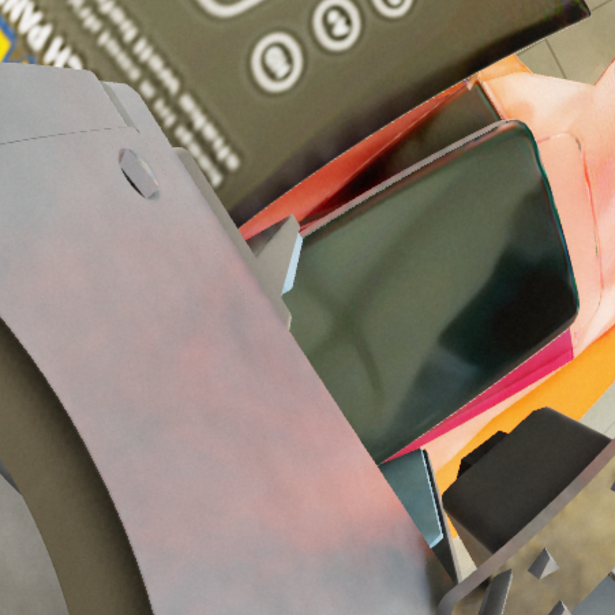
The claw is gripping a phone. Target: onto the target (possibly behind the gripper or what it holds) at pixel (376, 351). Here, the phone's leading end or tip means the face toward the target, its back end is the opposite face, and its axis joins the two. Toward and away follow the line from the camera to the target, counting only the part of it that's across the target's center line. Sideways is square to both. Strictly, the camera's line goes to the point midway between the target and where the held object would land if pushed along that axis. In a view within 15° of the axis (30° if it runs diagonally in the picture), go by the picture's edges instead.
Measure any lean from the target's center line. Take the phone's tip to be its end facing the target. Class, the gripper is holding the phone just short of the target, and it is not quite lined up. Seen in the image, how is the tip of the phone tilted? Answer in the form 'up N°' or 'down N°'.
down 3.3°
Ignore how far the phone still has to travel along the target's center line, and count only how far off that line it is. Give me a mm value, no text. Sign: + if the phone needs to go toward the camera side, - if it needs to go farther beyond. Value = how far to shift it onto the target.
-7.5
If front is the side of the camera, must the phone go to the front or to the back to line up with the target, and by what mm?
To the back, 7.5 mm.
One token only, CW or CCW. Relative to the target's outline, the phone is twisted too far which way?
CCW
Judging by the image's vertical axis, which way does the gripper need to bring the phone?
Down
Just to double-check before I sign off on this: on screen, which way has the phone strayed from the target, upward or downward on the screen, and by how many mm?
Upward, 5.0 mm
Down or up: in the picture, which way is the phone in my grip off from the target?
up
